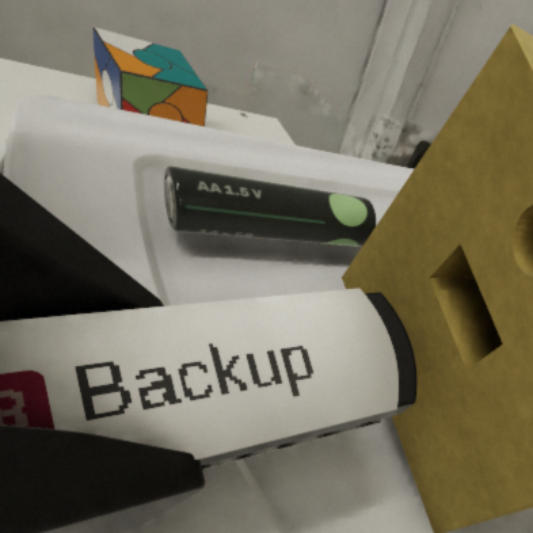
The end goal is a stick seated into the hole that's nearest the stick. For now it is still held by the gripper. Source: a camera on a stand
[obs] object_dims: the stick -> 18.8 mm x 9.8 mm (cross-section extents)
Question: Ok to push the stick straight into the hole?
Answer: No. Swing the stick's back end 4° up in the image and 12° toward the camera, pivoting on its leading end. Turn it 5° counterclockwise, as seen from its back end. Move the stick 6.5 mm up in the image. Then slide it straight in.

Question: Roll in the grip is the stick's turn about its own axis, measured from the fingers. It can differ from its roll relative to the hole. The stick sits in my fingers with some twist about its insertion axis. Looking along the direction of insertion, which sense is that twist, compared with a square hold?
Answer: Clockwise
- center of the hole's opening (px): (463, 308)
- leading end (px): (404, 352)
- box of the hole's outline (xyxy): [429, 243, 503, 370]
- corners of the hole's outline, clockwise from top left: (460, 243), (503, 344), (466, 370), (429, 277)
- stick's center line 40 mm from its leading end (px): (72, 413)
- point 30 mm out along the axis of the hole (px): (294, 315)
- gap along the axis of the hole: 13.7 mm
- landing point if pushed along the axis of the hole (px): (467, 344)
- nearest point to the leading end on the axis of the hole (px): (399, 311)
